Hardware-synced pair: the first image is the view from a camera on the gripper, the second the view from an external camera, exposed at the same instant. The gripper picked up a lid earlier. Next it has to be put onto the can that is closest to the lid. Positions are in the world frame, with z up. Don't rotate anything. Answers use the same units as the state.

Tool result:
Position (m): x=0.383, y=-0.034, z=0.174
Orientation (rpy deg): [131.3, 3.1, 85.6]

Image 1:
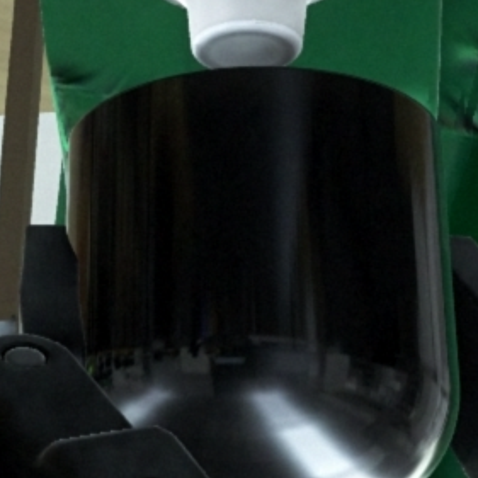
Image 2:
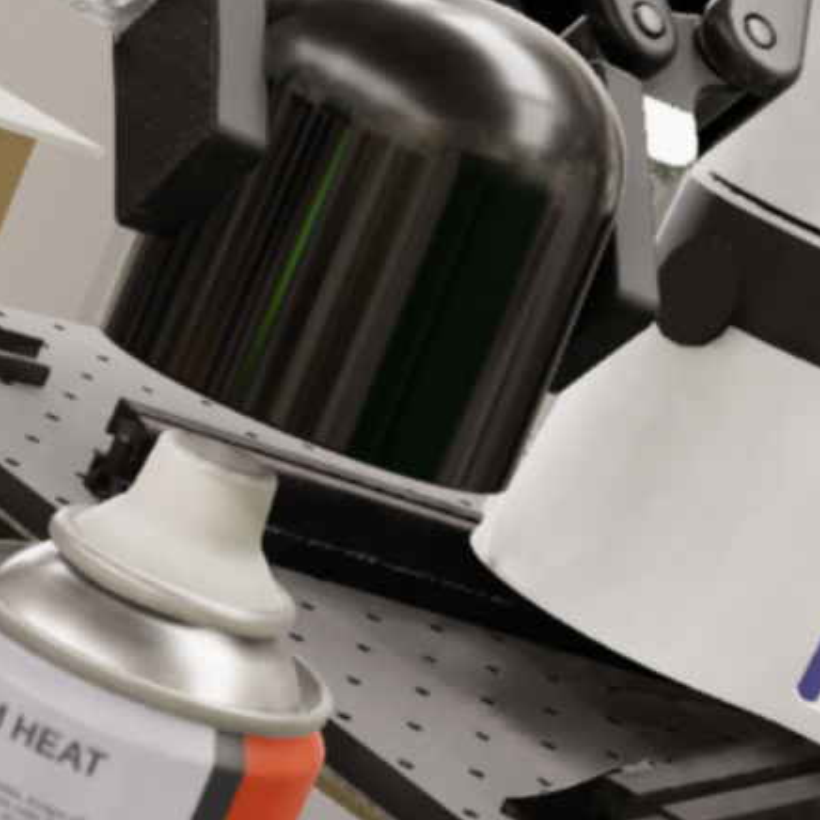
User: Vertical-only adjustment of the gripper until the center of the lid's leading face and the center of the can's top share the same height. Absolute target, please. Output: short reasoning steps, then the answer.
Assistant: Now at x=0.383, y=-0.034, z=0.174
Move by x=0.000, y=0.000, z=-0.011
x: 0.383 + 0.000 = 0.383
y: -0.034 + 0.000 = -0.034
z: 0.174 - 0.011 = 0.163
=> x=0.383, y=-0.034, z=0.163
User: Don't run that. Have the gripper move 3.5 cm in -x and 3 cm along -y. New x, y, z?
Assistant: x=0.348, y=-0.064, z=0.174
